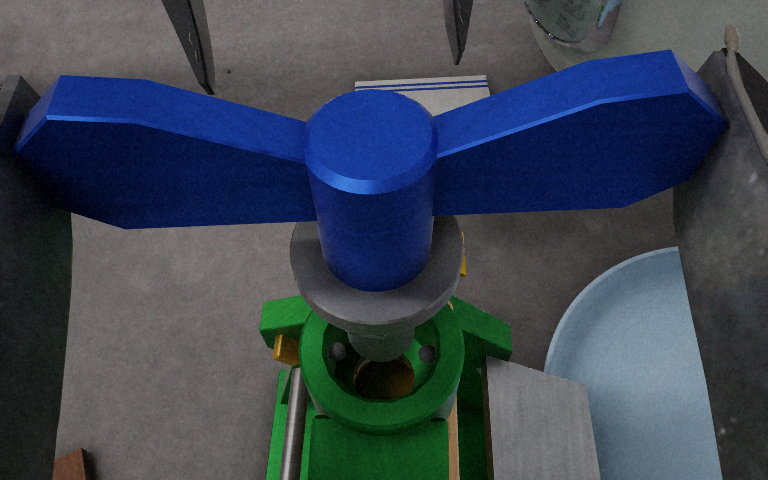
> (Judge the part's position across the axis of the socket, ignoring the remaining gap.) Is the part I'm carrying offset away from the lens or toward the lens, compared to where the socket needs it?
It's offset away from the lens.
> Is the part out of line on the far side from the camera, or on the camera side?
On the far side from the camera, 2 mm.
